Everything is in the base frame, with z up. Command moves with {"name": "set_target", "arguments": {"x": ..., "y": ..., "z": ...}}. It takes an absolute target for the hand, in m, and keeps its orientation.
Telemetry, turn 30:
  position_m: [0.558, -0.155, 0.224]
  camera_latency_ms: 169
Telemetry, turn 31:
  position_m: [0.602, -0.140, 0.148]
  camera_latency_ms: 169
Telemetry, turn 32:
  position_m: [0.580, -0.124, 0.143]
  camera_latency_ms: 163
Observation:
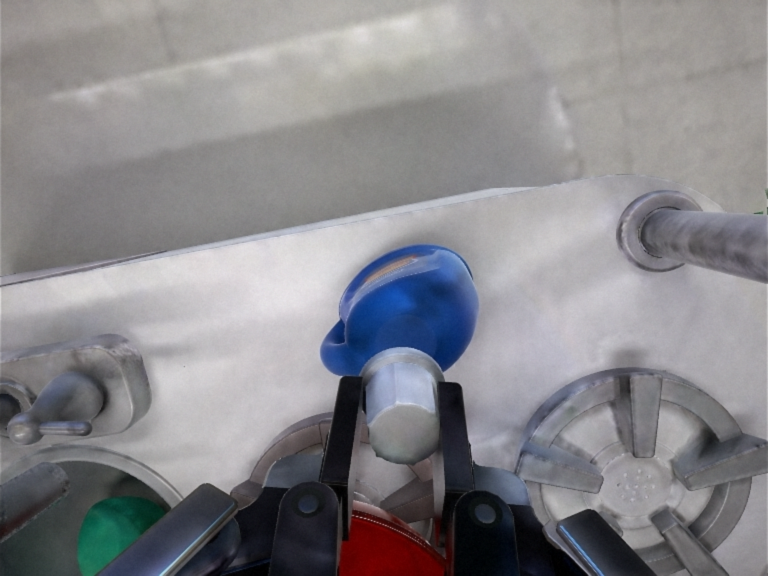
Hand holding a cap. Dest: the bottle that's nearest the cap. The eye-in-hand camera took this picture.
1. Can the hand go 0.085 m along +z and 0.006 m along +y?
{"name": "set_target", "arguments": {"x": 0.580, "y": -0.118, "z": 0.228}}

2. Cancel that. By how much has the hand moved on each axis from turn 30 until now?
[0.022, 0.031, -0.081]

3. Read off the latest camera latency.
163 ms
